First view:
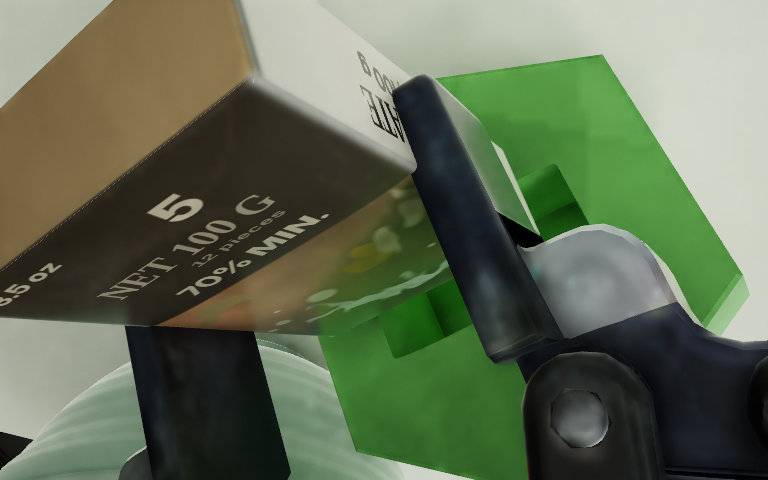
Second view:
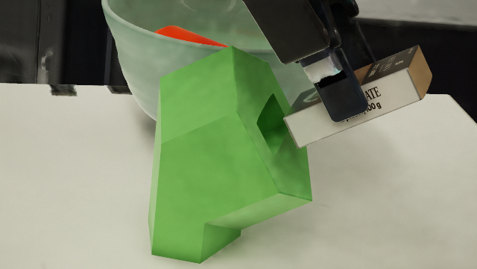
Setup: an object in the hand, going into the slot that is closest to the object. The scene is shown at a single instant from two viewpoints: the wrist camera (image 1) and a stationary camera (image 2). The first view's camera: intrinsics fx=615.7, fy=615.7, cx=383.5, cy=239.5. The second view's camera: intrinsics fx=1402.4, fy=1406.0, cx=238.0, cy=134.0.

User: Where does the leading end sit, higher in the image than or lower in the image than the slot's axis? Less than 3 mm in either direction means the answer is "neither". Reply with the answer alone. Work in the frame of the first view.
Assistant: neither
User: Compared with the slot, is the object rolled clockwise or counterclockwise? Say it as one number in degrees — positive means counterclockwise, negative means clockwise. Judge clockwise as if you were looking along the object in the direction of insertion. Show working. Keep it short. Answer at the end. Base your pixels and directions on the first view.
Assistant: Across its leading end, its midline runs from (397, 202) to (429, 291)
Matched to the slot, that would run from (395, 203) to (431, 290)
So it's rolled about 3° clockwise
=> -3
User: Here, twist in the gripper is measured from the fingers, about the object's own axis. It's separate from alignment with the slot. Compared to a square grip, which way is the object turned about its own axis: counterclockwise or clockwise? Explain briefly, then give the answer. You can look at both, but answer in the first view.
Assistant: Across its leading end, its midline runs from (397, 202) to (429, 291)
Square in the fingers, that would run from (396, 203) to (430, 291)
So it's rolled about 2° clockwise
=> clockwise
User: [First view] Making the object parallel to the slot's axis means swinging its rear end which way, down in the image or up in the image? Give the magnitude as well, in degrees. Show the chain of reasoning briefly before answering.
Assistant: Leading end at (413, 245)
50 mm back along its center line: (233, 187)
If it were straight, that would be at (232, 193)
The difference has a component of 6.0 px up in the image
At about 7.46 px/mm, that's 6.0 / 7.46 = 0.8 mm
Its rear end leans asin(0.8 / 50) = 1° that way, so its leading end points down in the image
=> 1° down
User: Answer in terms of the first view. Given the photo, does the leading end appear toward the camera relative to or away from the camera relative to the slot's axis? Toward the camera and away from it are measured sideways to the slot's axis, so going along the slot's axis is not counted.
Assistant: away
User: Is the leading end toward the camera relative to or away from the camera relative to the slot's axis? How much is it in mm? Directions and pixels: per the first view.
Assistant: 7.6 mm away
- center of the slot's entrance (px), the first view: (470, 264)
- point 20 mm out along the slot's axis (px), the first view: (426, 252)
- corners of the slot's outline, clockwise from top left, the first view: (361, 273), (552, 157), (606, 254), (395, 363)
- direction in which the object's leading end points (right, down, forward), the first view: [0.52, 0.16, 0.84]
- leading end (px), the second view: (299, 121)
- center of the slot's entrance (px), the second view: (273, 124)
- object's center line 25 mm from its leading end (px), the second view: (339, 105)
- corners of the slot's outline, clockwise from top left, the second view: (272, 91), (290, 126), (274, 158), (255, 121)
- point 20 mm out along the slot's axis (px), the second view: (305, 110)
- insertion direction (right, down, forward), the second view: [-0.87, 0.37, 0.33]
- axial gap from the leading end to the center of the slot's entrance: 12.3 mm
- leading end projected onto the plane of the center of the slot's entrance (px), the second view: (279, 129)
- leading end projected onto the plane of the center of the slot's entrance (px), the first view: (440, 253)
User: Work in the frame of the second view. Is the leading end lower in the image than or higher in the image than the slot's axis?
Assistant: lower
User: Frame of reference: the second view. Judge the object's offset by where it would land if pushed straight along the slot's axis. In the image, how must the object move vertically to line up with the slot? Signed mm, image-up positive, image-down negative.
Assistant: +4.1 mm
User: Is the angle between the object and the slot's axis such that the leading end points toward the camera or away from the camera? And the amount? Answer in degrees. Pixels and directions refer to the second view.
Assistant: 0°
